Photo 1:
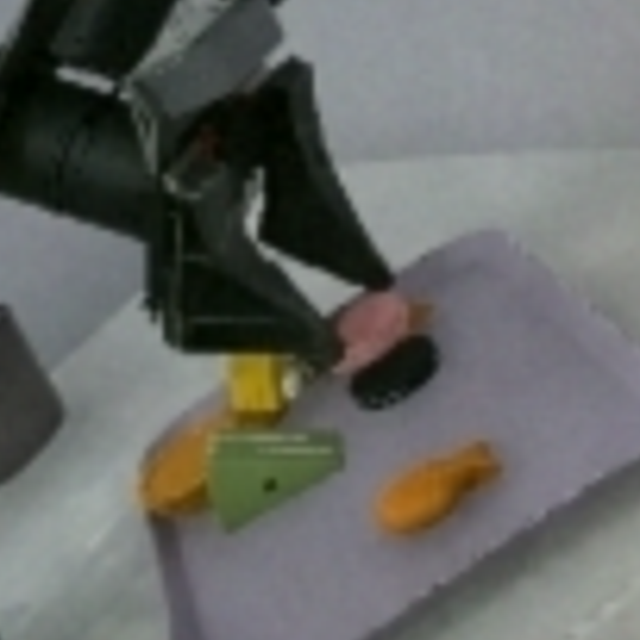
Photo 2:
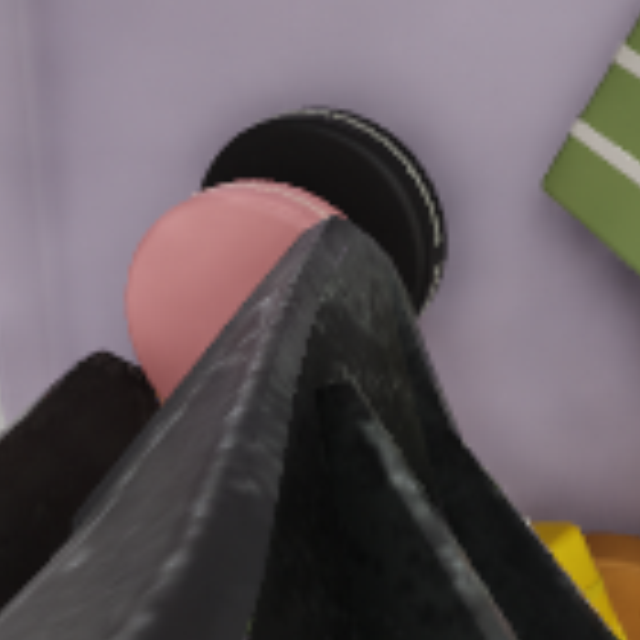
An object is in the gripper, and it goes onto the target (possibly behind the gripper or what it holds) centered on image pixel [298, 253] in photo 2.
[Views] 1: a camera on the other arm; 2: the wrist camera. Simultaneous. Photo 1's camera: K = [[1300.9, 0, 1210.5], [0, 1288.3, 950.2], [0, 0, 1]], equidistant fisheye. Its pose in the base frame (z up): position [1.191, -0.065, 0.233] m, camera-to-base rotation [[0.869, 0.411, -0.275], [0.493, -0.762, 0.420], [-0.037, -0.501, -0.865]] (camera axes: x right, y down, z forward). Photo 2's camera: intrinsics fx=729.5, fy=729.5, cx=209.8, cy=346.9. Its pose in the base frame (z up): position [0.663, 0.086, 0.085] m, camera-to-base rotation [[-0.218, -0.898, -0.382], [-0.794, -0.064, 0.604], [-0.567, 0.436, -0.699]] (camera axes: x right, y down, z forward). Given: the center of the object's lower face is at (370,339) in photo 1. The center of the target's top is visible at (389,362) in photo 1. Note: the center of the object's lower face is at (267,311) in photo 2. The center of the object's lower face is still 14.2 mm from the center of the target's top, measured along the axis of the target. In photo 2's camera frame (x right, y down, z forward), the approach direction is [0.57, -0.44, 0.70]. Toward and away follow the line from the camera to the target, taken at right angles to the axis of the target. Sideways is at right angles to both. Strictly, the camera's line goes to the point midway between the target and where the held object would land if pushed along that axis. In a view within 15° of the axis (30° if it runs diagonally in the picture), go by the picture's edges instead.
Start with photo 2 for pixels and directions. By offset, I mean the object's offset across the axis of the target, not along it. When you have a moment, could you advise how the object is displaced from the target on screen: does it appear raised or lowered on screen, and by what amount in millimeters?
Lowered, 4.9 mm
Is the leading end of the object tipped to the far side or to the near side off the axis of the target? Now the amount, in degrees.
7° to the far side
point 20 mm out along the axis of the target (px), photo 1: (372,329)
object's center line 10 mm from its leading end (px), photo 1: (360,324)
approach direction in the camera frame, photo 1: [0.04, 0.50, 0.86]
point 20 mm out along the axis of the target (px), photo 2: (237,297)
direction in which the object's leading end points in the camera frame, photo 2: [0.48, -0.39, 0.78]
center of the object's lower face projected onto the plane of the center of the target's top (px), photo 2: (308,279)
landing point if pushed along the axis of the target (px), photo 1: (382,363)
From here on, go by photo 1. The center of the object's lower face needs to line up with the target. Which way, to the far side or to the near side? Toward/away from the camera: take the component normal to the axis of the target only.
near side
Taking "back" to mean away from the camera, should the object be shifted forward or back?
forward
